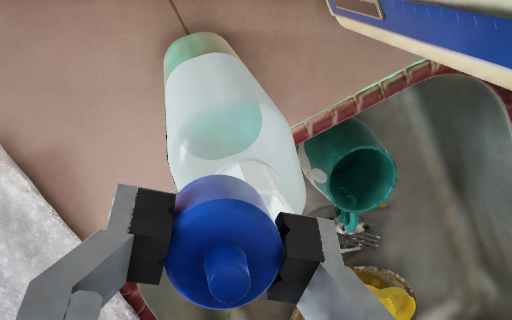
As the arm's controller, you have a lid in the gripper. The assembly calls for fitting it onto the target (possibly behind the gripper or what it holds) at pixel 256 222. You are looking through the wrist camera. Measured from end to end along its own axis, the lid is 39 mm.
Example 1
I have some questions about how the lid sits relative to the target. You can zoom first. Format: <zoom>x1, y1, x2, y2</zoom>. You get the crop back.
<zoom>60, 20, 360, 320</zoom>
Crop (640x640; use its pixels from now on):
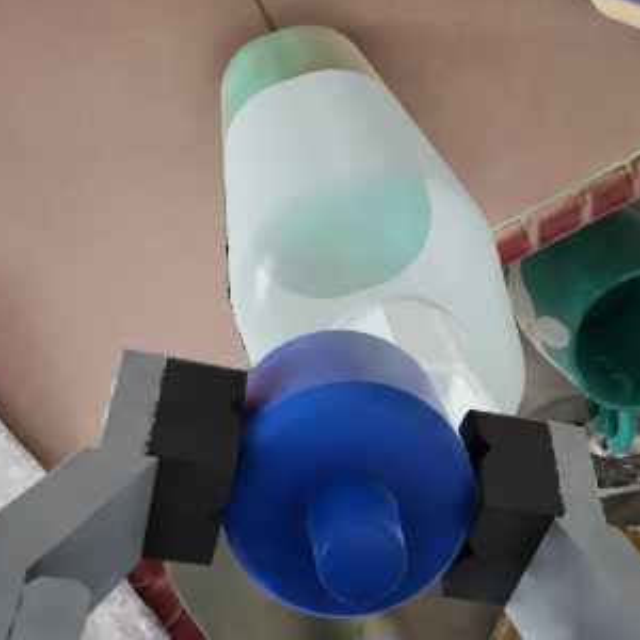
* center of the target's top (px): x=419, y=432
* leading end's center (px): x=336, y=431
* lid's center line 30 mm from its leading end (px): x=355, y=530
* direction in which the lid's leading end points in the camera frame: [-0.14, -0.23, 0.96]
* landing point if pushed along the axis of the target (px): x=331, y=412
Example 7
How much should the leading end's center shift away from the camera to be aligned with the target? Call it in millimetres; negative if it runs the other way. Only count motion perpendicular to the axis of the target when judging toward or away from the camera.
+7.1
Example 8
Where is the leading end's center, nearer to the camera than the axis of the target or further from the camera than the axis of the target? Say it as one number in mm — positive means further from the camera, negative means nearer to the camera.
-7.1
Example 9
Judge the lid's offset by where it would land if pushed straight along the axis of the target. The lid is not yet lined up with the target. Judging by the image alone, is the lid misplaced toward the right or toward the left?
Toward the left
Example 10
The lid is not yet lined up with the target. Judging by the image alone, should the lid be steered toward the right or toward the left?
Toward the right
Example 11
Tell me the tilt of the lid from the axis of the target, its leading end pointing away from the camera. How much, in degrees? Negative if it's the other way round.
+9
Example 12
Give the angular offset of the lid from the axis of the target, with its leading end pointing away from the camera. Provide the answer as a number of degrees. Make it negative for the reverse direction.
+9
